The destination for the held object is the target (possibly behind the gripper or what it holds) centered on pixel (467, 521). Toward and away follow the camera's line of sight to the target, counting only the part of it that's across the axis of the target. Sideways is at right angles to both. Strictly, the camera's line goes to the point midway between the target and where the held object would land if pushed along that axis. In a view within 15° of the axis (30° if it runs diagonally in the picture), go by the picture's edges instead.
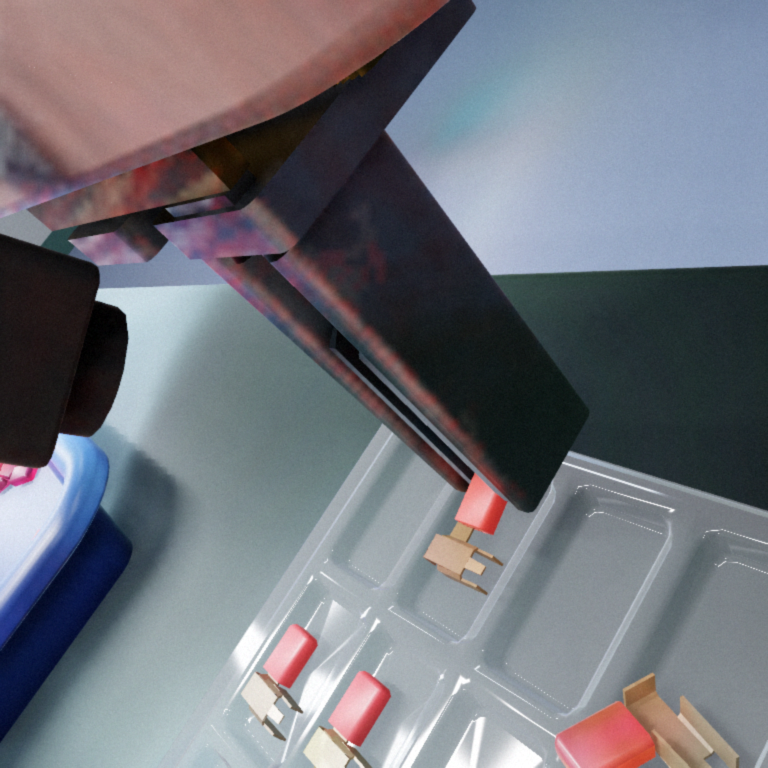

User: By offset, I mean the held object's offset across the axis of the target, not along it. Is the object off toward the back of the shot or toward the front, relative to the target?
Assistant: Toward the front

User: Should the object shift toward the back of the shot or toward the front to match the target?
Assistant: Toward the back

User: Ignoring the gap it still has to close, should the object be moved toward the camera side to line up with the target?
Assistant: No

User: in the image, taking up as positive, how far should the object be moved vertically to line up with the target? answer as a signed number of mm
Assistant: -5.6 mm

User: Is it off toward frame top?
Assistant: Yes

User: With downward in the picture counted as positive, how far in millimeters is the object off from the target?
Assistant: -5.6 mm

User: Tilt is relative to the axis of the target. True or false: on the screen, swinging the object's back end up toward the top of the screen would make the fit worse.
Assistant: False

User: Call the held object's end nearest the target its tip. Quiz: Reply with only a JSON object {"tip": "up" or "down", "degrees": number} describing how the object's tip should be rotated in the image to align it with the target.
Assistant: {"tip": "down", "degrees": 7}

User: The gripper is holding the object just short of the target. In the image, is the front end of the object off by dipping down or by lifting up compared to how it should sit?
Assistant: up
